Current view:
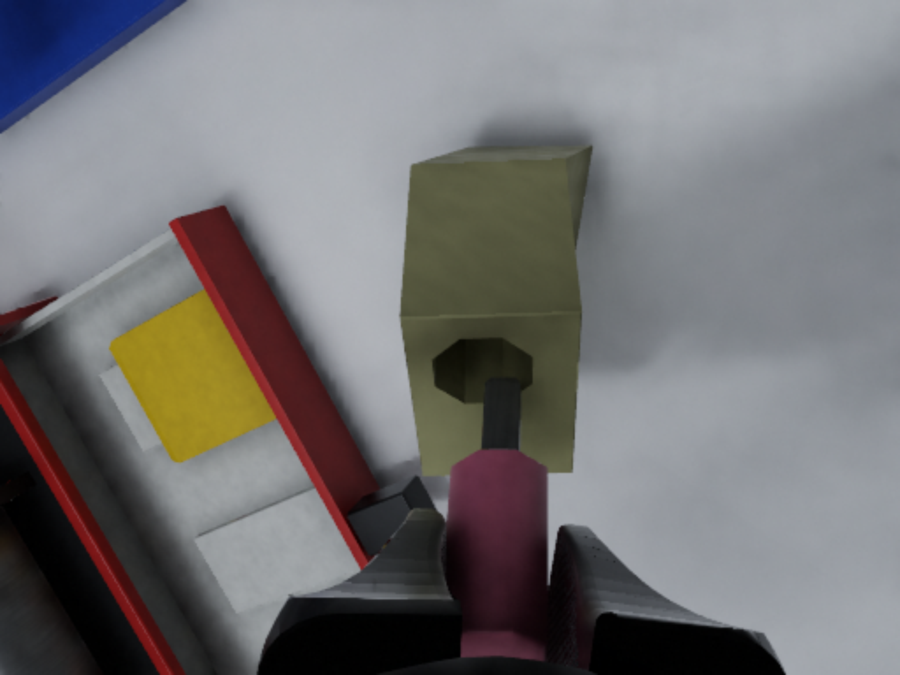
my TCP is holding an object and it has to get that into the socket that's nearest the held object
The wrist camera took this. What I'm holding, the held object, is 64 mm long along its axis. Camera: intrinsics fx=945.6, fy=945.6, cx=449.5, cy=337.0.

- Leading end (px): x=503, y=384
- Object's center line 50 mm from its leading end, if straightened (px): x=509, y=584
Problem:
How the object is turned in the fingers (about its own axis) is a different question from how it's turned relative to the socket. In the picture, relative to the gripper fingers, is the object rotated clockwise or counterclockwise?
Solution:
It's rotated counterclockwise.
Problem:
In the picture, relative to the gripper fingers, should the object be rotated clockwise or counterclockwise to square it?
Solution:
It should be rotated clockwise.
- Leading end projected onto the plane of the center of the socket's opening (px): x=503, y=384
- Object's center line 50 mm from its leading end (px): x=495, y=586
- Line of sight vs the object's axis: 51 deg
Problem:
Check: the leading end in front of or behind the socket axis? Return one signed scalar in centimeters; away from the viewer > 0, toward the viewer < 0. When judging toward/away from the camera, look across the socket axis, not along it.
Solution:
0.43
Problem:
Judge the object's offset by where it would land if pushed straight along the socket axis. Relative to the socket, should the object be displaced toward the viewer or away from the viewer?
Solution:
Toward the viewer
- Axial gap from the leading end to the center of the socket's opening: 0.02 cm
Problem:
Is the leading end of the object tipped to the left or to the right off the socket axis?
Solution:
Right
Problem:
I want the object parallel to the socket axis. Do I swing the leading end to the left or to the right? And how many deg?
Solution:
Left, 3 deg
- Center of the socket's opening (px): x=482, y=372
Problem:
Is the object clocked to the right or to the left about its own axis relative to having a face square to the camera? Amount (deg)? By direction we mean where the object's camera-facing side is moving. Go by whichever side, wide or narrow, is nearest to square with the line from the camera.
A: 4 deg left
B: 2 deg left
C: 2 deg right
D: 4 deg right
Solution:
A
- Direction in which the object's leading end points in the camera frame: [0.07, -0.75, 0.66]
